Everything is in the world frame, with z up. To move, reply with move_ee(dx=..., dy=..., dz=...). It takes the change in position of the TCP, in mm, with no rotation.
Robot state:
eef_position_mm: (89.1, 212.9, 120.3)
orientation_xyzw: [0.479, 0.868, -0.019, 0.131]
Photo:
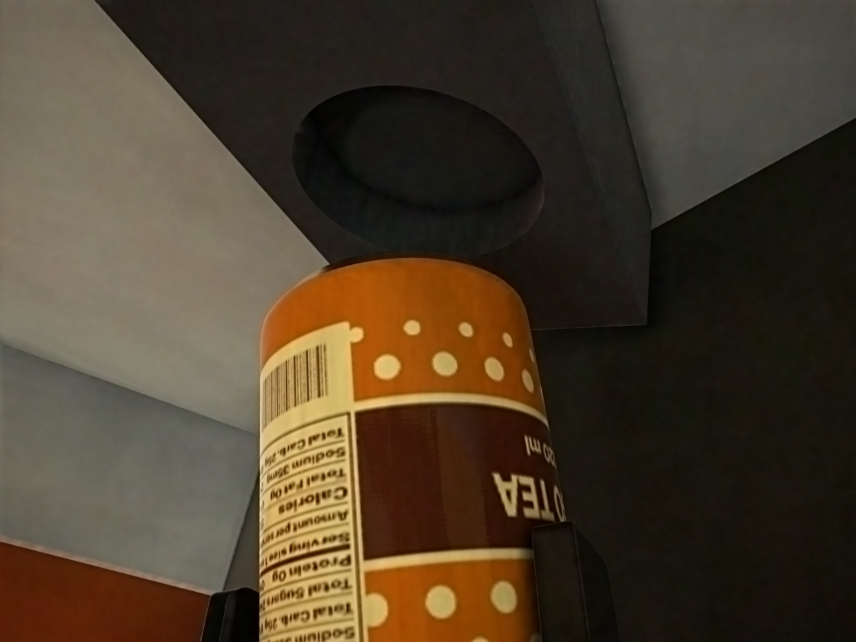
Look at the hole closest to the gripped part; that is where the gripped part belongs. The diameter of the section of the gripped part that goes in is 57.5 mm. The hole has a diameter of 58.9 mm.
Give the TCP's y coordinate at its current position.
212.9

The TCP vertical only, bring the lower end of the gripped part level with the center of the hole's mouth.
move_ee(dx=0.0, dy=0.0, dz=-29.0)
